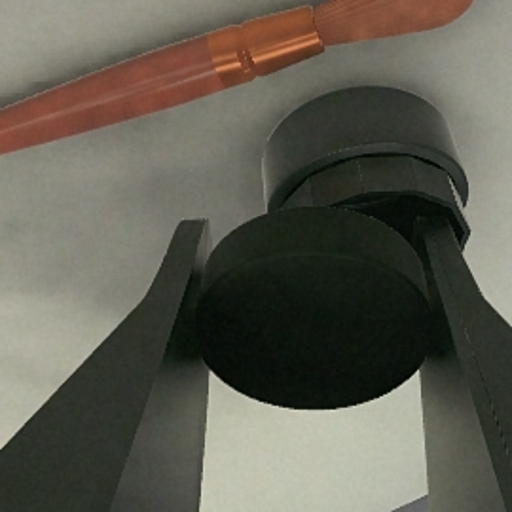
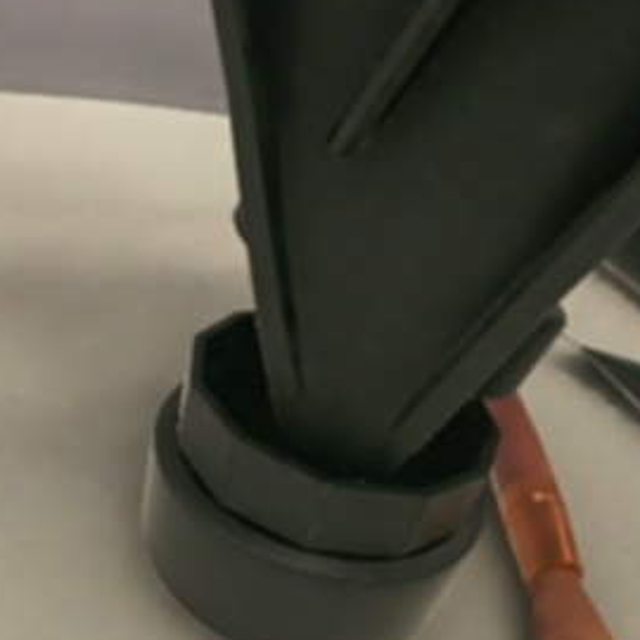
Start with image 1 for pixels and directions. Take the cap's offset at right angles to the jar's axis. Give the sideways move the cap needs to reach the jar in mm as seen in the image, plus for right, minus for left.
+14.8 mm
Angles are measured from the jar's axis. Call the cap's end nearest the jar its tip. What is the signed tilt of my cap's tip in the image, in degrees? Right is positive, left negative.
4.5°
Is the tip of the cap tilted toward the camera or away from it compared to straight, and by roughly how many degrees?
Away from the camera, 13.7°
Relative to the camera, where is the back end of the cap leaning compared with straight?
Toward the camera
